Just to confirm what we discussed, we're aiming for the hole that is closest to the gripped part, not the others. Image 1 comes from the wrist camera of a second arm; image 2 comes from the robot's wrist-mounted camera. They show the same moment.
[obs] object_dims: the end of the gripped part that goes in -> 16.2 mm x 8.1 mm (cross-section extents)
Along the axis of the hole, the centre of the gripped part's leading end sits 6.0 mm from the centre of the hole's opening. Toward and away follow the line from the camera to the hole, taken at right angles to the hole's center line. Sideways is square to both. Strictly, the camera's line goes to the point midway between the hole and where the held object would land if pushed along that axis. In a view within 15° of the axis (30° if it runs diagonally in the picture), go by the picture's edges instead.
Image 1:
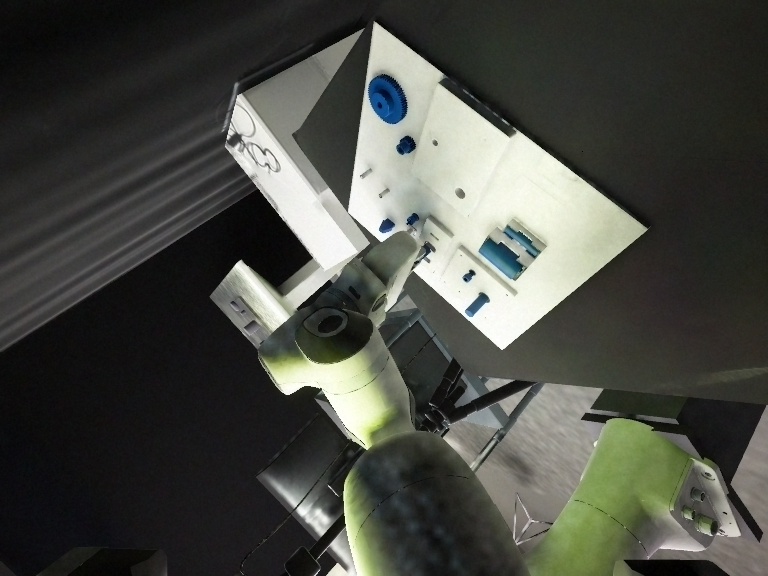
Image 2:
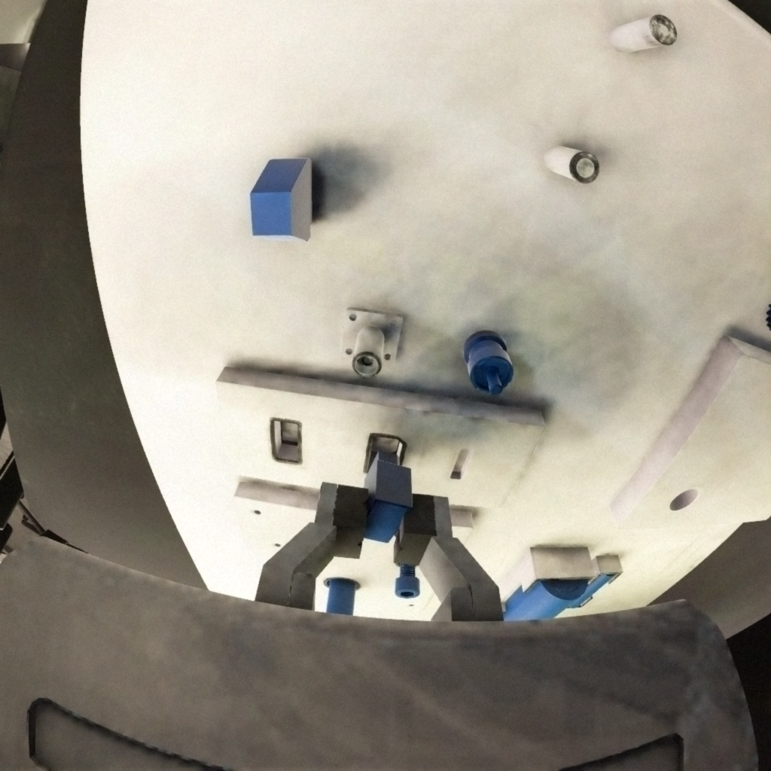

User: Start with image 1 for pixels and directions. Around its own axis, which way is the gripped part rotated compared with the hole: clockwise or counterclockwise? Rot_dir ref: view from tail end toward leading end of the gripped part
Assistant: Clockwise
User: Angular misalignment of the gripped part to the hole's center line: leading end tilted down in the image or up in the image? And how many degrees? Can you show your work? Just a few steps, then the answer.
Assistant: Leading end at (427, 248)
10 mm back along its center line: (423, 252)
If it were straight, that would be at (423, 252)
The difference has a component of 0.3 px up in the image
At about 0.62 px/mm, that's 0.3 / 0.62 = 0.5 mm
Its tail end leans asin(0.5 / 10) = 3° that way, so its leading end points down in the image
So: Down, 3°
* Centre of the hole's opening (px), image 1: (430, 246)
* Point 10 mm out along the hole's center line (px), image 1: (426, 250)
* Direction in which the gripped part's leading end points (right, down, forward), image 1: [0.71, -0.56, 0.42]
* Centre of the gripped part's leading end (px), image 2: (382, 468)
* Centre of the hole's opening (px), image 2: (384, 457)
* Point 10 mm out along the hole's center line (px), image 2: (383, 478)
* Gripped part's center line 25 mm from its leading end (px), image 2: (380, 524)
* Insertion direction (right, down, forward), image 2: [0.04, -0.60, 0.80]
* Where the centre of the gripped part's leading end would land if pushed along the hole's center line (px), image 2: (383, 455)
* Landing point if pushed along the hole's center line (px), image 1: (429, 246)
